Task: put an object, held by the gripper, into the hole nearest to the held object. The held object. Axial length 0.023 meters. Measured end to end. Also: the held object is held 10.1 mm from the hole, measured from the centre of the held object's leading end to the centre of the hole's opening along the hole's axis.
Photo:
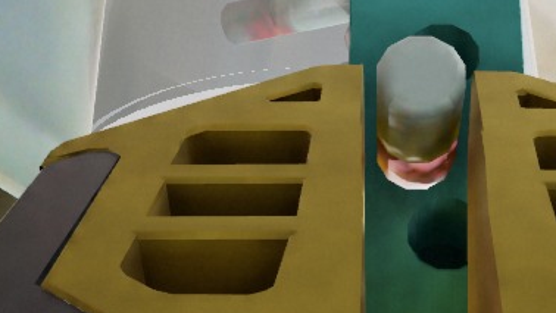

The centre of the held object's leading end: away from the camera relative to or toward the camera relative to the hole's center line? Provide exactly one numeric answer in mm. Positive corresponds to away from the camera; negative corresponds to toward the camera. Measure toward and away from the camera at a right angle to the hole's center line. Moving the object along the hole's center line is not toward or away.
4.2

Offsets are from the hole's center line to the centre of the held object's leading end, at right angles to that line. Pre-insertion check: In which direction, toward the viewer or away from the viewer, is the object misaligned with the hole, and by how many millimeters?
Away from the viewer, 4.2 mm

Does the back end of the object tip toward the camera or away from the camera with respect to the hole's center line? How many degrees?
Toward, 7 degrees

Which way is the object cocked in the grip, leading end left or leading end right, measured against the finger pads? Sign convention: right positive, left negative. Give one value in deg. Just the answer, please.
0
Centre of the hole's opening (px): (447, 233)
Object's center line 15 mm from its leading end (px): (419, 103)
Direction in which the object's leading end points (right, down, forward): [0.01, 0.33, 0.94]
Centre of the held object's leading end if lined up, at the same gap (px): (451, 195)
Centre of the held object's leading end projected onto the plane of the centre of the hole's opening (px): (413, 195)
